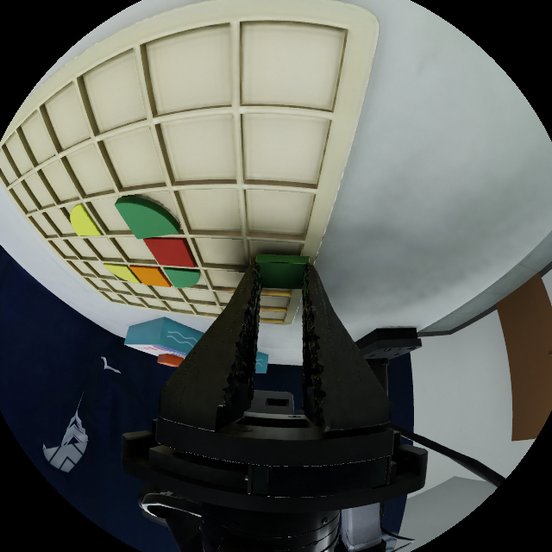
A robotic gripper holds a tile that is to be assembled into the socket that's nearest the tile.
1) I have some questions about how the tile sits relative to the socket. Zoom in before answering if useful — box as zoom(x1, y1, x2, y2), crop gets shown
zoom(220, 200, 340, 320)
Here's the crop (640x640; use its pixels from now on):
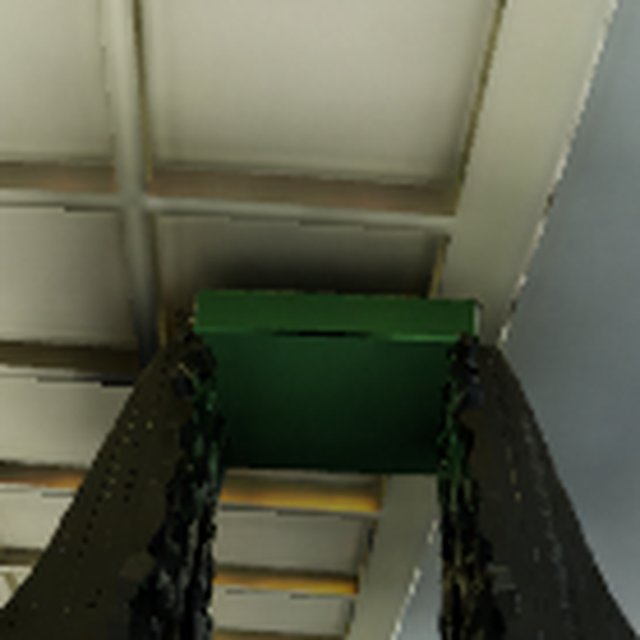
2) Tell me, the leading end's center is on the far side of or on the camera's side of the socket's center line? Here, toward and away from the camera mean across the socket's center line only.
Far side
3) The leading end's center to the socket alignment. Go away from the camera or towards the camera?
Towards
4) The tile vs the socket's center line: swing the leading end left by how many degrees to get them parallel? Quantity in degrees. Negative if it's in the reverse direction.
-1
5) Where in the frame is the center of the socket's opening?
[292, 312]
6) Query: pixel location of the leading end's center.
[333, 370]
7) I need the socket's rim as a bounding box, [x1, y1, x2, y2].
[145, 211, 452, 395]
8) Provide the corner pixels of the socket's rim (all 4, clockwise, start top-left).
[145, 211], [452, 234], [412, 395], [161, 377]
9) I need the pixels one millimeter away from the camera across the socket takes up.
5.9
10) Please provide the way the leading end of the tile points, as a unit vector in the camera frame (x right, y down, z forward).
[0.05, -0.85, 0.53]
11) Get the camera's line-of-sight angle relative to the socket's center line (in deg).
54°
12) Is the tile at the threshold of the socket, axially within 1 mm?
No
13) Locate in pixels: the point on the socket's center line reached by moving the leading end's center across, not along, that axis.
[290, 339]
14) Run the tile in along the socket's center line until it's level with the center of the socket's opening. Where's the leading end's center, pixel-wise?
[334, 343]
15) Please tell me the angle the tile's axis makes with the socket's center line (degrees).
1°
